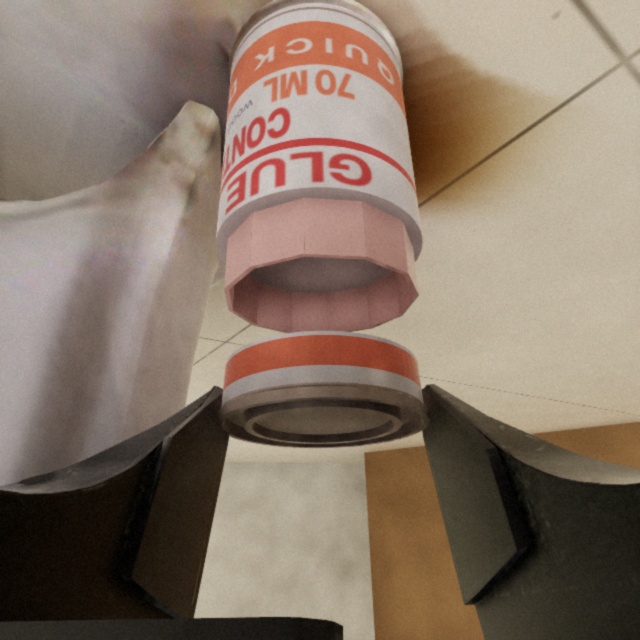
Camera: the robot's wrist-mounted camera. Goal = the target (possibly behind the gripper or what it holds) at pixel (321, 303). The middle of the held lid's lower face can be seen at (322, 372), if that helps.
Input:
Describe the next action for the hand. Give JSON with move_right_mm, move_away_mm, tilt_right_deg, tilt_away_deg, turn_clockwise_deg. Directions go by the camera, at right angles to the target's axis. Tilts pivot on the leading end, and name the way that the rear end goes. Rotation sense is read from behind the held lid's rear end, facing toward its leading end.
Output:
{"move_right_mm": 0.2, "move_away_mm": -23.9, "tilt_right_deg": 0, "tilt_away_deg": 6, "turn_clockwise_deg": 0}
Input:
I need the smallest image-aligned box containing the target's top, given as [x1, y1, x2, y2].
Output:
[224, 254, 417, 335]
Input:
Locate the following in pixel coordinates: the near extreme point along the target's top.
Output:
(320, 253)
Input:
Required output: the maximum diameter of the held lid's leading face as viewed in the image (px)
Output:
192 px
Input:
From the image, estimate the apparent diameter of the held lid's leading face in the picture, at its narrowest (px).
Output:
69 px
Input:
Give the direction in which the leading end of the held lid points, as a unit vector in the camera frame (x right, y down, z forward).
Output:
[-0.02, -0.88, 0.47]
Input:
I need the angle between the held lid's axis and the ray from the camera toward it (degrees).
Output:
70 degrees
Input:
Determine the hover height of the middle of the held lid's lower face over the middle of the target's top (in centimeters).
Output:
1.65 cm
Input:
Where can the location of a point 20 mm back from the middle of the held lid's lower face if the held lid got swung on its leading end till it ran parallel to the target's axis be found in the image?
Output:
(323, 429)
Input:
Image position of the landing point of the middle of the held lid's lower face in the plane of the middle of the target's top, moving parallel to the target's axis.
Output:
(321, 329)
